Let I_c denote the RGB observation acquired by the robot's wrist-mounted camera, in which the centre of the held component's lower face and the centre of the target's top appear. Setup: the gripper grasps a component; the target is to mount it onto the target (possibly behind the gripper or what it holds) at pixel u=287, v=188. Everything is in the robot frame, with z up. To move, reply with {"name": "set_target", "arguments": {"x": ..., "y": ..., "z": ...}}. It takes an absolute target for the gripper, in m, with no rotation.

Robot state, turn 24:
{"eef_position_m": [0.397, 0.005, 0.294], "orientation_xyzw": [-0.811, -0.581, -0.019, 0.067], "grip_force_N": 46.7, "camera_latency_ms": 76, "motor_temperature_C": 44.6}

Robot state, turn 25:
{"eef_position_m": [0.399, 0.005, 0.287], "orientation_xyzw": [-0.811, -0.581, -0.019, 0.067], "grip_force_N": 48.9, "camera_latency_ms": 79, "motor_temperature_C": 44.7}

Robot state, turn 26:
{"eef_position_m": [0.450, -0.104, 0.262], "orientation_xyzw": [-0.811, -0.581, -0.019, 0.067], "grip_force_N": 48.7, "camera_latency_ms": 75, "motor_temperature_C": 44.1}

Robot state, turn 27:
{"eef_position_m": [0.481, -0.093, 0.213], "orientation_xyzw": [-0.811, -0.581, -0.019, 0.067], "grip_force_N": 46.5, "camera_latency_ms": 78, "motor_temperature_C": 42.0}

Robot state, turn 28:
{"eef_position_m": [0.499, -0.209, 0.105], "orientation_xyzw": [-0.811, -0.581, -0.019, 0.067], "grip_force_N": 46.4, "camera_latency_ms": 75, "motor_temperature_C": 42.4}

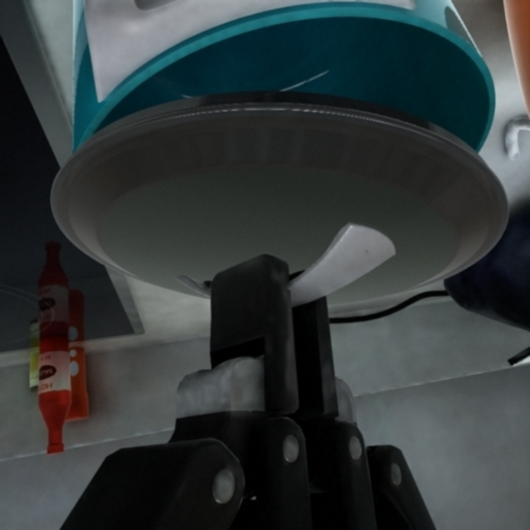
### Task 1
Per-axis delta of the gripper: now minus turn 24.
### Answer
[0.102, -0.214, -0.189]
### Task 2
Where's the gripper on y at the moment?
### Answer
-0.209
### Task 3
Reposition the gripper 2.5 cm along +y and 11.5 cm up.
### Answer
{"name": "set_target", "arguments": {"x": 0.499, "y": -0.184, "z": 0.220}}
